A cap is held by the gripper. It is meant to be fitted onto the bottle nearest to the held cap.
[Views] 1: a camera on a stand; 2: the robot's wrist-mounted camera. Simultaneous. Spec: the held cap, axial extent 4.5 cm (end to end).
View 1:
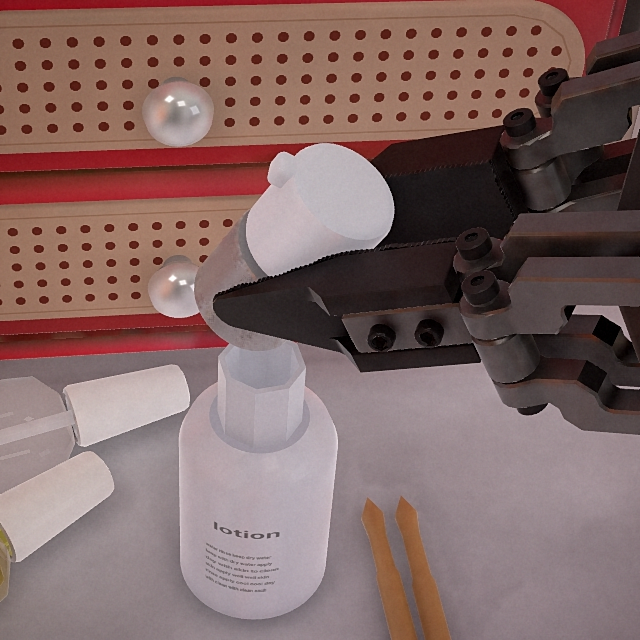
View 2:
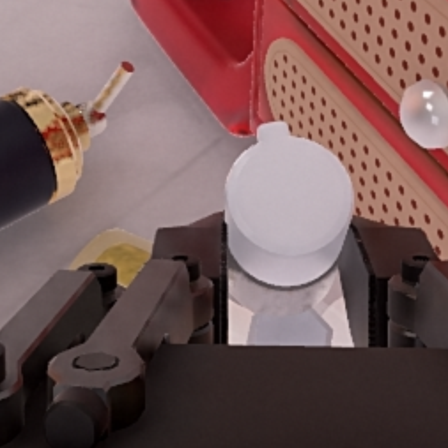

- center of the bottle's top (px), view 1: (262, 361)
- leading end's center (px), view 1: (243, 303)
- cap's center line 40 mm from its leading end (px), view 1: (334, 203)
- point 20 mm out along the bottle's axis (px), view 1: (265, 298)
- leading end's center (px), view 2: (279, 260)
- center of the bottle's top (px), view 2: (290, 335)
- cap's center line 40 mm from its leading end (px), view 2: (288, 201)
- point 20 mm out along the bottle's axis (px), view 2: (295, 274)
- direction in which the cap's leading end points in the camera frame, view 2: [0.03, 0.49, 0.87]
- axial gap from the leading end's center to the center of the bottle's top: 20 mm
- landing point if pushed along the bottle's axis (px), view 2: (275, 322)
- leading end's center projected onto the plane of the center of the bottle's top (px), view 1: (241, 367)
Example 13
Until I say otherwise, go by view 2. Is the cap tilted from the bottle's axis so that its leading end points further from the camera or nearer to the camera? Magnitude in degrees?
further, 28°
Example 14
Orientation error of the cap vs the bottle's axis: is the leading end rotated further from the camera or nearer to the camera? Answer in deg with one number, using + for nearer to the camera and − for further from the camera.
-28
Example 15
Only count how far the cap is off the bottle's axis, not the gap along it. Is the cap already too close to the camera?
No
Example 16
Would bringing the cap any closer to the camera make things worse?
No
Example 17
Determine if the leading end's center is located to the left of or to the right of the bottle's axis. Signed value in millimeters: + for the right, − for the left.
-4
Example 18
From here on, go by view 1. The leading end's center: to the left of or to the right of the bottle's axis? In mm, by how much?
left, 5 mm
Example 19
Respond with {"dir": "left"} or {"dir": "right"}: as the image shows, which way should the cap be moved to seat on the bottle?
{"dir": "right"}
